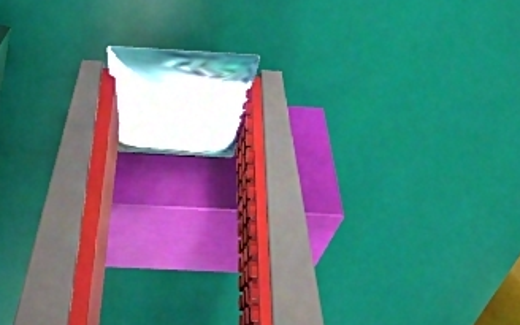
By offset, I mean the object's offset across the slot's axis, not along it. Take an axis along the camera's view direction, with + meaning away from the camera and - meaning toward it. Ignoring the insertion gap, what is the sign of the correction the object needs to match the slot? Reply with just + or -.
+
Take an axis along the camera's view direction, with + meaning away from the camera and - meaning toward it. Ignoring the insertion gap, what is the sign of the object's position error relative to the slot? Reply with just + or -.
-
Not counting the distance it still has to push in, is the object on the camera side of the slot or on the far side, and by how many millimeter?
On the camera side, 4.0 mm.
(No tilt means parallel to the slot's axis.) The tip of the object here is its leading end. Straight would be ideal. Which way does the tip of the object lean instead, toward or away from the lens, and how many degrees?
Away from the lens, 5.9°
